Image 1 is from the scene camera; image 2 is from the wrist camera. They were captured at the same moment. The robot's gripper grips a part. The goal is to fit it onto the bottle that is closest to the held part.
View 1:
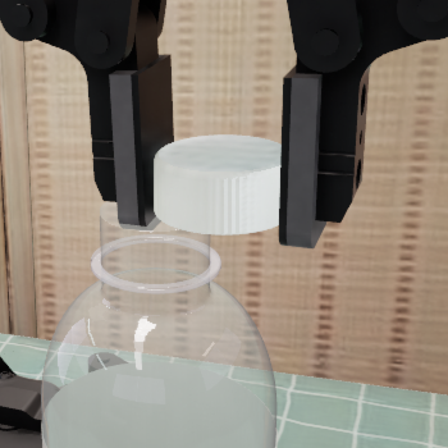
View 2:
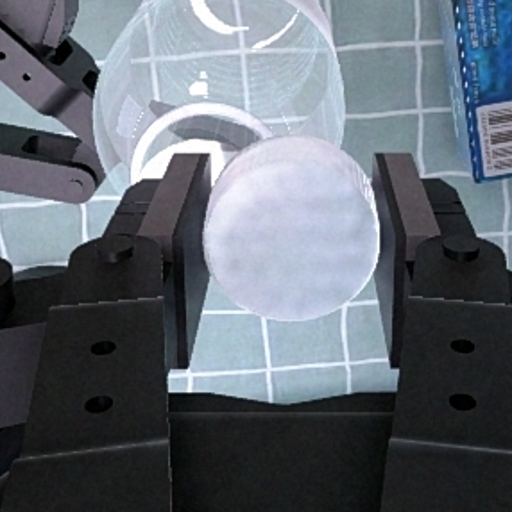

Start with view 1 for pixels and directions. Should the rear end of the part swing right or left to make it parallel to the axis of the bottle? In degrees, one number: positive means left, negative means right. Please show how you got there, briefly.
Leading end at (222, 210)
10 mm back along its center line: (222, 168)
If it were straight, that would be at (222, 168)
The difference has a component of 0.3 px left
At about 4.62 px/mm, that's 0.3 / 4.62 = 0.1 mm
Its rear end leans asin(0.1 / 10) = 1° that way, so its leading end points right
Answer: -1

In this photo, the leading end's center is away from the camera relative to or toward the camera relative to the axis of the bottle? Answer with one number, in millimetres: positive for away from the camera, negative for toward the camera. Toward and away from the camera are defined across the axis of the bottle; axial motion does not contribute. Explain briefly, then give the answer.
View 1: leading end at (222, 210), bottle at (154, 209)
View 2: leading end at (292, 211), bottle at (203, 205)
Let g be the gap along the axis, d the offset away from view 1's camera, and s the offset to the right in view 1
s ≈ 15.3 mm
In view 1 it looks -0.4 mm out along the axis: 0.93 g + 0.37 d - 0.01 s = -0.4
In view 2 it looks -1.8 mm out along the axis: 0.43 g - 0.79 d - 0.45 s = -1.8
Solving: g = 1.9 mm, d = -5.4 mm
Answer: -5.4

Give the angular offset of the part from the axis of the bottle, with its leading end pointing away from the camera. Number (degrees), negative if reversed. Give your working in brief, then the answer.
If it were straight, the part would be seen about 68° from end-on
It's seen about 69° from end-on
Its rear end leans 69 - 68 = 1° away from the camera, so its leading end points toward the camera
Answer: -1

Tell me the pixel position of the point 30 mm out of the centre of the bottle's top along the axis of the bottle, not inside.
(152, 85)

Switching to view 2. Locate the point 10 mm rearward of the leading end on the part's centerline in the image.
(291, 236)

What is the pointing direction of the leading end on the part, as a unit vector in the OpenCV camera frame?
[-0.04, -0.29, 0.96]

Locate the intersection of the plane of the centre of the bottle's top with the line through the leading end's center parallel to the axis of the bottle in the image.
(291, 207)

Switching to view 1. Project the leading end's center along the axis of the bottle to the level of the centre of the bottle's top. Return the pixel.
(221, 218)
